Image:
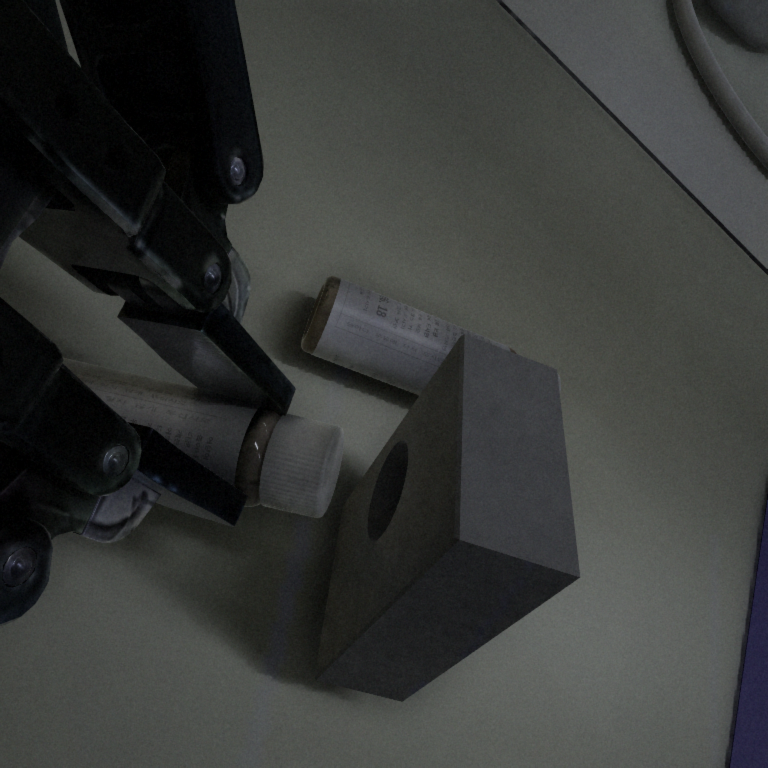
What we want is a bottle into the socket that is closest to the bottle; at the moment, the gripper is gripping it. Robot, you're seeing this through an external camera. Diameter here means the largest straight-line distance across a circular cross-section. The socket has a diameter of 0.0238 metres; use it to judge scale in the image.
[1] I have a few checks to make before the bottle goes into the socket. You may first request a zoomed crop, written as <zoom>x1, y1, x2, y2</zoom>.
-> <zoom>90, 250, 530, 690</zoom>
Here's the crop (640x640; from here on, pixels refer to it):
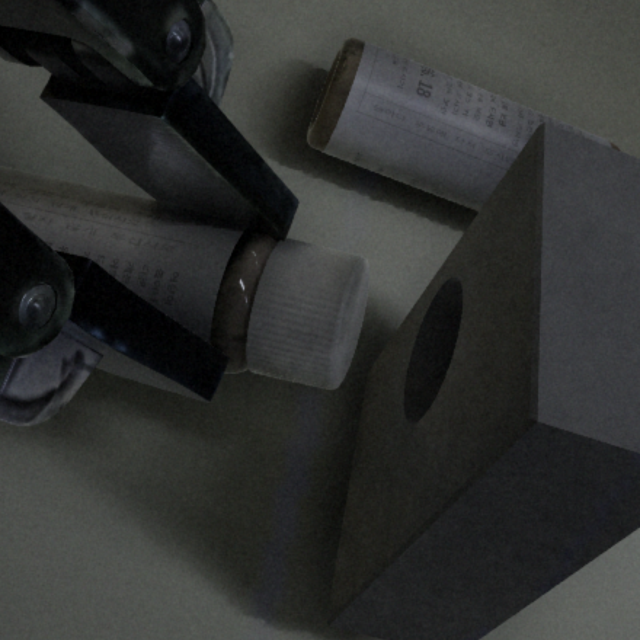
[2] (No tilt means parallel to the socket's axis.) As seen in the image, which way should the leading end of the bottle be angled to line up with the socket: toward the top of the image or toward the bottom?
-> bottom
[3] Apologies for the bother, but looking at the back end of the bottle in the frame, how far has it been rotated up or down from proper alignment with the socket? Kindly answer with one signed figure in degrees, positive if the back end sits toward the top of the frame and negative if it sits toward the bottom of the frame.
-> -5°
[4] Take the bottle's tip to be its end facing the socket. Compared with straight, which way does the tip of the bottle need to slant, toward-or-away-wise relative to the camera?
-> Away from the camera
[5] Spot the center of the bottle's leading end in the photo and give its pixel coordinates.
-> (353, 323)
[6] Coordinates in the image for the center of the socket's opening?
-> (432, 349)
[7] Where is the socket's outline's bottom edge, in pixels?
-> (409, 422)
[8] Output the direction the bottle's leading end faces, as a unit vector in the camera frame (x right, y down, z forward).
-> [0.97, 0.21, -0.11]
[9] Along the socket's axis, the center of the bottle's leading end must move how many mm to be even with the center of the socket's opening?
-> 13.3 mm
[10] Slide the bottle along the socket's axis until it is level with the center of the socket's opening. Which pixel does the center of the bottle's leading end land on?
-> (431, 349)
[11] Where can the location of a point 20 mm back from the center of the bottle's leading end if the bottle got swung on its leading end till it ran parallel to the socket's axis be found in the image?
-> (228, 284)
